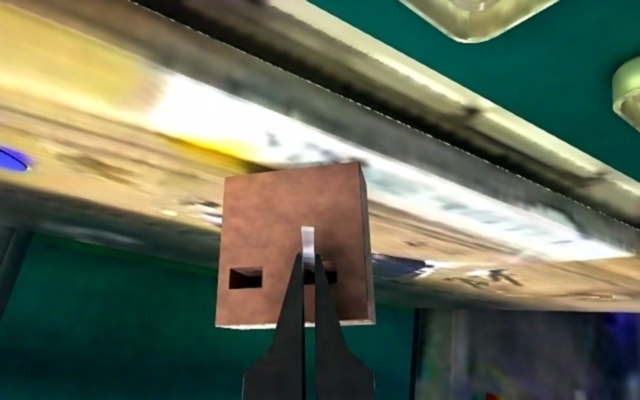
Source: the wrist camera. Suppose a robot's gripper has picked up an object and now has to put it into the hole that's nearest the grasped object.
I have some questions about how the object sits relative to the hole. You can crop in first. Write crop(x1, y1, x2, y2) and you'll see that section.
crop(250, 210, 360, 320)
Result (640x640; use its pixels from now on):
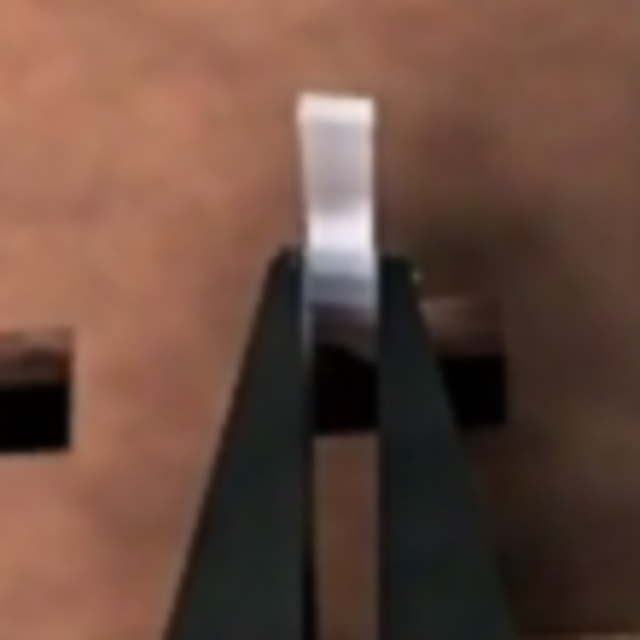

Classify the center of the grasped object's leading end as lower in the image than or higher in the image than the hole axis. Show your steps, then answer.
Leading end at (344, 321), hole at (399, 366)
Gap along the axis ≈ 4.4 mm
Pushed straight in, it lands at (364, 337)
Its miss has a component of 30.6 px up in the image
Scale that way ≈ 18.73 px/mm
Offset = 30.6 / 18.73 = 1.6 mm
Answer: higher

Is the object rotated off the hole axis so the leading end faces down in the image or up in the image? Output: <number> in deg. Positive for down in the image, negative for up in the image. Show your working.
Leading end at (344, 321)
20 mm back along its center line: (337, 191)
If it were straight, that would be at (233, 234)
The difference has a component of 41.6 px up in the image
At about 22.19 px/mm, that's 41.6 / 22.19 = 1.9 mm
Its back end leans asin(1.9 / 20) = 5° that way, so its leading end points down in the image
Answer: 5

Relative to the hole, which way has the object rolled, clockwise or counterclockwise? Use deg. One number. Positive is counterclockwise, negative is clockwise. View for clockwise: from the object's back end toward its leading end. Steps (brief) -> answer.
Across its leading end, its midline runs from (277, 316) to (411, 325)
Matched to the hole, that would run from (276, 322) to (412, 320)
So it's rolled about 5° clockwise
Answer: -5

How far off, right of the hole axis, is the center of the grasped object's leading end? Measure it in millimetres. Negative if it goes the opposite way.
-1.9

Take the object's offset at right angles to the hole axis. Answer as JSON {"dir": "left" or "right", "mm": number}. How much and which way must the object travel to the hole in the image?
{"dir": "right", "mm": 1.9}

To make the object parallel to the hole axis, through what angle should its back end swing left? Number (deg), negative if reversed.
13

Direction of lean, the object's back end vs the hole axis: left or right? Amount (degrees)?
right, 13°

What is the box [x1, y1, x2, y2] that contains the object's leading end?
[275, 293, 413, 349]

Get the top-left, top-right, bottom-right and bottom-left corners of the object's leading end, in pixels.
(279, 293), (413, 302), (410, 349), (275, 340)

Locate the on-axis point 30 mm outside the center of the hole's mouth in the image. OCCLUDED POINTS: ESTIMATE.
(237, 241)

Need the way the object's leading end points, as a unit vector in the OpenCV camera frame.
[-0.01, 0.43, 0.90]

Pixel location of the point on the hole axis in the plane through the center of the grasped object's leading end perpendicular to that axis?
(379, 351)
